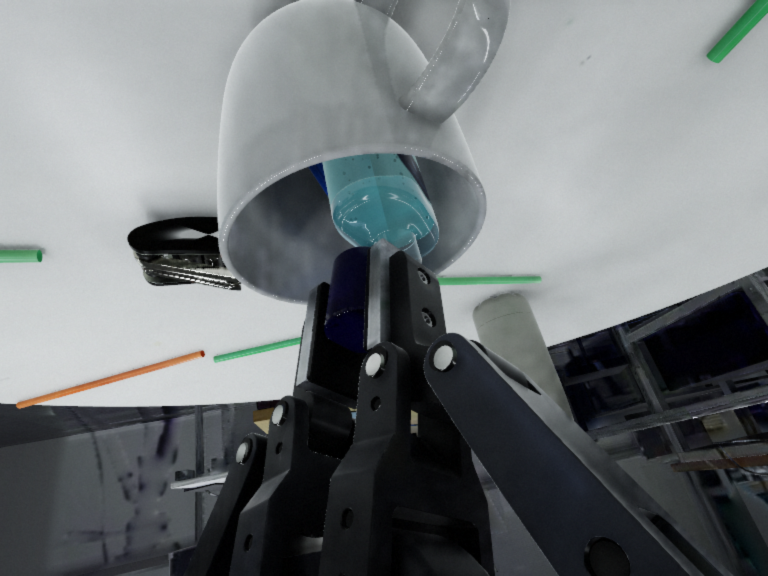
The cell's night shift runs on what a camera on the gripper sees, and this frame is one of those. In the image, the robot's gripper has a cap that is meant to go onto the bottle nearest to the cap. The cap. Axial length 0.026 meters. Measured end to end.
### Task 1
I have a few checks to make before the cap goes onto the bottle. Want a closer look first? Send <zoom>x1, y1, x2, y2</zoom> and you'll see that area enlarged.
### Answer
<zoom>270, 190, 460, 380</zoom>
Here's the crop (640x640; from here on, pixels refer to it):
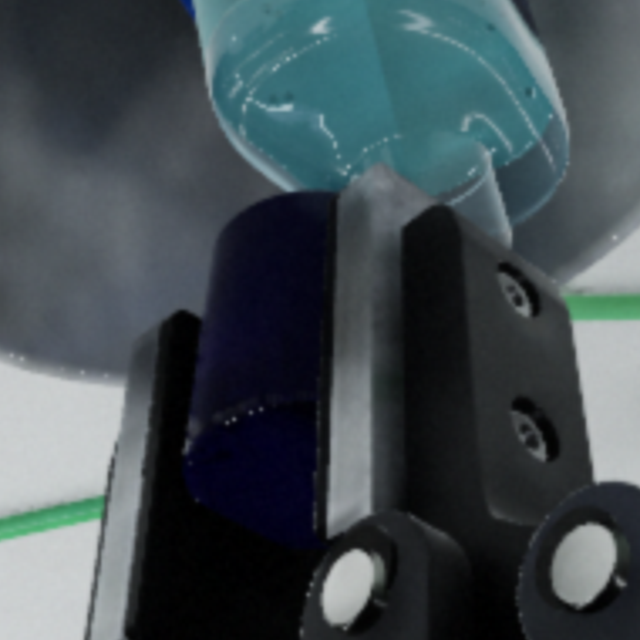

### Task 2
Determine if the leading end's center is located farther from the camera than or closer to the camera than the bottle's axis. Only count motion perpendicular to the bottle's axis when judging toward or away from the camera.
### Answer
Closer

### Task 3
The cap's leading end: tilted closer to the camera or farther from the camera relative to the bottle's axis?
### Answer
Farther

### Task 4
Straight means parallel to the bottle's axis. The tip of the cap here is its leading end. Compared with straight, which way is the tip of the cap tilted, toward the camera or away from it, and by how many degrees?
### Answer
Away from the camera, 17°

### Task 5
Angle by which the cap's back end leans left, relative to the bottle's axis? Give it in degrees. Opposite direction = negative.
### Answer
9

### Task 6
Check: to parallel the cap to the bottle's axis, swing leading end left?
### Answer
Yes

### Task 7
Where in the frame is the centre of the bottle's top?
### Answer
(417, 177)

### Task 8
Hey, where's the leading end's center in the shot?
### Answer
(321, 269)

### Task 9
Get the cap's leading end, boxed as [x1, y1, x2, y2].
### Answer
[210, 187, 431, 342]

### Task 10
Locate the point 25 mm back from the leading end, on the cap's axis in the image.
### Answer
(312, 470)

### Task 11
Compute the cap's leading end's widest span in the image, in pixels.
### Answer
221 px

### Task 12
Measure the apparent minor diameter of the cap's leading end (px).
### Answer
153 px

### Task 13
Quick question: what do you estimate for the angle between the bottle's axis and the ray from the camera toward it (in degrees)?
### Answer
58°

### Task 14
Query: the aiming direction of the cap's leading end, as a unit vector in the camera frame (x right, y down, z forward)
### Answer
[0.00, -0.75, 0.67]

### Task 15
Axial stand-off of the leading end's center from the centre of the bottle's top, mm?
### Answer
10 mm

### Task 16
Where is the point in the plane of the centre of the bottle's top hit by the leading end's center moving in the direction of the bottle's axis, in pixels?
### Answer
(305, 191)

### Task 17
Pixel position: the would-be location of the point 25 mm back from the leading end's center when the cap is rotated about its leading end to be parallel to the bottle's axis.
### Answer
(366, 499)
